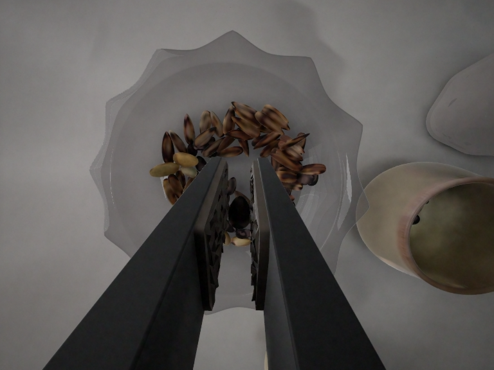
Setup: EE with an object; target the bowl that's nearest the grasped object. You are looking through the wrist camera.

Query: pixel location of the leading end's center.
(239, 212)

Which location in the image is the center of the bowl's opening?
(217, 187)

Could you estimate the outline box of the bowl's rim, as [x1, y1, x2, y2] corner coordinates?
[109, 60, 342, 296]

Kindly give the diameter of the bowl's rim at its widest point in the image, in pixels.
239 px

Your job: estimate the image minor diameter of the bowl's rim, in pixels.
229 px

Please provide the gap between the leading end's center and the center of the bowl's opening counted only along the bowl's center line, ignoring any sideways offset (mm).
35.4 mm

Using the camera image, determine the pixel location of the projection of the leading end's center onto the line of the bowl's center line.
(195, 197)

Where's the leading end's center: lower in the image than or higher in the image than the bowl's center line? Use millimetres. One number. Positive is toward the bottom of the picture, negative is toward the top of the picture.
6.4

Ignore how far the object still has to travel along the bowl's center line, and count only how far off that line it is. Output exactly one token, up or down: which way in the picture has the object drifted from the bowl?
down

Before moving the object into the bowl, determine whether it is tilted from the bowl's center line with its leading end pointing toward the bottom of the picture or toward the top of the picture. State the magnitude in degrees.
Unclear from this view: somewhere between 5 degrees up and 29 degrees down. A closer look or another angle would help.
